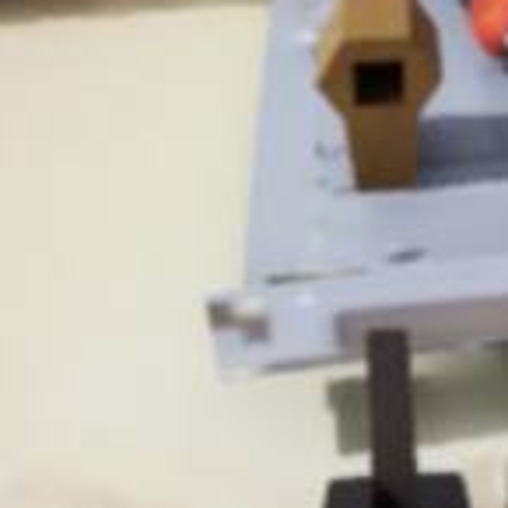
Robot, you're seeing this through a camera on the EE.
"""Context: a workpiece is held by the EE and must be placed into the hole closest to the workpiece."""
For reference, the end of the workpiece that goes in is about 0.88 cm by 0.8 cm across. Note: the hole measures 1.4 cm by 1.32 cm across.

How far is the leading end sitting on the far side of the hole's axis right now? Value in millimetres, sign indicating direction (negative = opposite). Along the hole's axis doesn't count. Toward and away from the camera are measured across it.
-1.8
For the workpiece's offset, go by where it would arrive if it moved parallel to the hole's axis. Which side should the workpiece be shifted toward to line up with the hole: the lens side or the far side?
the far side
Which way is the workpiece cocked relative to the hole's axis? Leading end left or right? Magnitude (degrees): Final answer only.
left, 1°
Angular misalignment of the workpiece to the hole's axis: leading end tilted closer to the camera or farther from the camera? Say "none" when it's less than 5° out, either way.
closer
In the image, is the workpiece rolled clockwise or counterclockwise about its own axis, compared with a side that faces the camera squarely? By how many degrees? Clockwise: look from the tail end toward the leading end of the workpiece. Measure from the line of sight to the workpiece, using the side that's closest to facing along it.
Can't tell exactly from this view: somewhere between 17° clockwise and 13° counterclockwise. I'd look again from closer, or from another side.
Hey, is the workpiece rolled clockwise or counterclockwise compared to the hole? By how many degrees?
Unclear from this view: probably between 20° clockwise and 10° counterclockwise. I'd look again from closer, or from another side.
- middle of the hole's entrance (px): (378, 84)
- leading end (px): (387, 340)
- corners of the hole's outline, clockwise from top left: (351, 62), (403, 60), (405, 104), (354, 106)
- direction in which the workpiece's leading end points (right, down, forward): [-0.05, -0.87, 0.50]
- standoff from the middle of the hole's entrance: 86.2 mm
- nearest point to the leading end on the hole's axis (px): (378, 346)
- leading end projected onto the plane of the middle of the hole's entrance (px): (385, 78)
